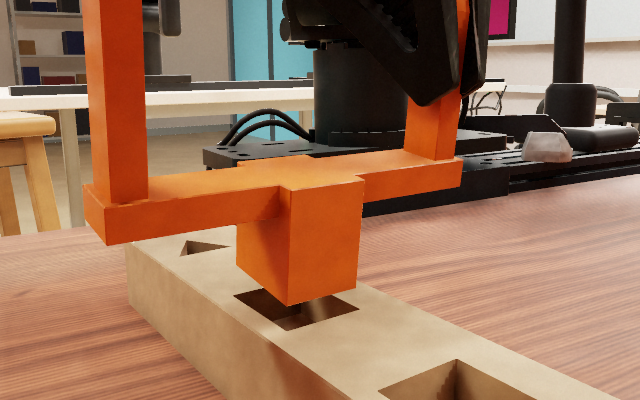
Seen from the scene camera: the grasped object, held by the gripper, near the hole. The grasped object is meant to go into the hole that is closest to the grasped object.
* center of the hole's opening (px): (294, 302)
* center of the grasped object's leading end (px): (294, 276)
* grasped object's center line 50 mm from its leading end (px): (302, 94)
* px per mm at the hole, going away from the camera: 1.4
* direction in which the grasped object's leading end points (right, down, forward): [-0.05, 0.95, 0.31]
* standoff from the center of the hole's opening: 6.8 mm
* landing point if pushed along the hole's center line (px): (294, 299)

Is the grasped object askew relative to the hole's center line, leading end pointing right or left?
left

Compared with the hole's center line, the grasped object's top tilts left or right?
right

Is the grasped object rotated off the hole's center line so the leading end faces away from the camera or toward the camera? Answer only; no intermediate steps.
away

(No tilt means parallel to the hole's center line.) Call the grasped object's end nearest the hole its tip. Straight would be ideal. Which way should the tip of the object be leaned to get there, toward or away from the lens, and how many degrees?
Toward the lens, 6°
